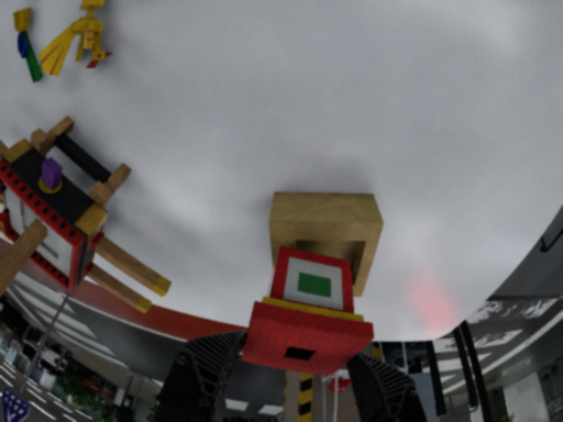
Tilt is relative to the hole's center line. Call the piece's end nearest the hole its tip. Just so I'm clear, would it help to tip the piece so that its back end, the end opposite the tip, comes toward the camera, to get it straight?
No

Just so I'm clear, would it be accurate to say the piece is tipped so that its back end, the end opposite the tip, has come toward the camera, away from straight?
Yes

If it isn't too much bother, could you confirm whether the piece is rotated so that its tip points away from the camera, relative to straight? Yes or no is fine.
Yes

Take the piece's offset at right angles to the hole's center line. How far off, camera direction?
2.4 mm too close to the camera.

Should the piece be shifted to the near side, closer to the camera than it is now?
No

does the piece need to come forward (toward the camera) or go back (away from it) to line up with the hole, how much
back, 2.4 mm

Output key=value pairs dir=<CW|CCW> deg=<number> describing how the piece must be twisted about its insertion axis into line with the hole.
dir=CCW deg=13.7

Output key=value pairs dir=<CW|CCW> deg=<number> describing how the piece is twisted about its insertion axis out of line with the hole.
dir=CW deg=13.7

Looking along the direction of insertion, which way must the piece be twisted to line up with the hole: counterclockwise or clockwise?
counterclockwise

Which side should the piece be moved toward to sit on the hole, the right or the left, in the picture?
right

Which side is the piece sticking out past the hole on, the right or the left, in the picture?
left

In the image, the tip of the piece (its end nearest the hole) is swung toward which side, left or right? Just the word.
right

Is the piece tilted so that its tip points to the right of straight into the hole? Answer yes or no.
yes

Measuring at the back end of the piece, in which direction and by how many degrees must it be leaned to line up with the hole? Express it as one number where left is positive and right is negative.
-2.3°
